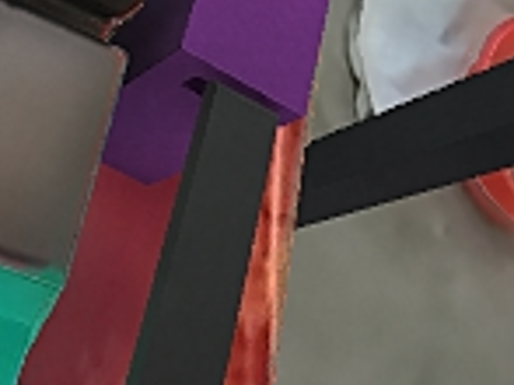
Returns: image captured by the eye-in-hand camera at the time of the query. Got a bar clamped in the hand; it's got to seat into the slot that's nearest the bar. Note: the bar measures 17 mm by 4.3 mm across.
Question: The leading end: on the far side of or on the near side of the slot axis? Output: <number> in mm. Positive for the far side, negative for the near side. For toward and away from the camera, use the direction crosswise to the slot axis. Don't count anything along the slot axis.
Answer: -7.5
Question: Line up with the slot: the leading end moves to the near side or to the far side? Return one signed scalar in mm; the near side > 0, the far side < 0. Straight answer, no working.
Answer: -7.5
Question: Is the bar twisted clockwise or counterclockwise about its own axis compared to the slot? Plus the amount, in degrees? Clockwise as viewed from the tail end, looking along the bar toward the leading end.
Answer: counterclockwise, 1°
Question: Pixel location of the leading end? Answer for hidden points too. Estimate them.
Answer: [244, 98]
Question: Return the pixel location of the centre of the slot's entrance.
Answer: [224, 99]
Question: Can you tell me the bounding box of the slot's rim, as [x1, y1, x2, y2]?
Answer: [180, 76, 264, 122]
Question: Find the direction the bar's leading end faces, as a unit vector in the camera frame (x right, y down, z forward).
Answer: [0.27, -0.79, 0.55]
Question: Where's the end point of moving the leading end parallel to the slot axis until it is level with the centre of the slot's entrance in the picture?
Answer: [246, 88]
